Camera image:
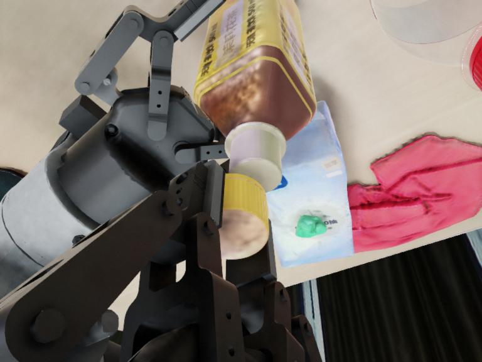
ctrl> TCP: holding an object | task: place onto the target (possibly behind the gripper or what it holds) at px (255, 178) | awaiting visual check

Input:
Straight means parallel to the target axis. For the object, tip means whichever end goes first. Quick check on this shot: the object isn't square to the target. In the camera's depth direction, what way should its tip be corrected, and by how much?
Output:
Toward the camera, 10°

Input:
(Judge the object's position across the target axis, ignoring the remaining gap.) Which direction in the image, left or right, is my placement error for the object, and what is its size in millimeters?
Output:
Left, 10.5 mm

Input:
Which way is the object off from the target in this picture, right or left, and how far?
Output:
Left, 10.5 mm

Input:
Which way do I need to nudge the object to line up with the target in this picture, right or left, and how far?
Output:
Right, 10.5 mm

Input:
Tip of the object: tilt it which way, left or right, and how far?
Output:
2° to the right

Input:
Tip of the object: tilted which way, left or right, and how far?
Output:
2° to the left

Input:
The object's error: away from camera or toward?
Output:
Away from the camera.

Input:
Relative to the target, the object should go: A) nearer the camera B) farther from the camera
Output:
A

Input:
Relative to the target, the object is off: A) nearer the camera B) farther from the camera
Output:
B
